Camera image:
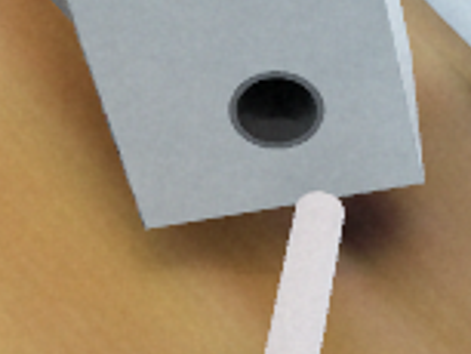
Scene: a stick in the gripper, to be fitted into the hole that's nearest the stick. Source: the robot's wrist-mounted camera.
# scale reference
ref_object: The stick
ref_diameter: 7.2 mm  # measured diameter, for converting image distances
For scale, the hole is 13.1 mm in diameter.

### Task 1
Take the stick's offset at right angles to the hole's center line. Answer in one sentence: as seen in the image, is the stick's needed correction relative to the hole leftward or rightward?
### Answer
Its needed correction is leftward.
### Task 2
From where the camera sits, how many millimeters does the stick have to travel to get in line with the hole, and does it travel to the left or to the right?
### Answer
6.8 mm, to the left
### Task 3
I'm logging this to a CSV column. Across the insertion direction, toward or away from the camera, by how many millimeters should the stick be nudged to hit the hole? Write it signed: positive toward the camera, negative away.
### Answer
-1.7
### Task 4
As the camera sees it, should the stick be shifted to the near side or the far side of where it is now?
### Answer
the far side
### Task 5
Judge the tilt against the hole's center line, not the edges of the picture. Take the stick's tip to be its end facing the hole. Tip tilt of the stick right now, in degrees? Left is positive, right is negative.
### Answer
-8°
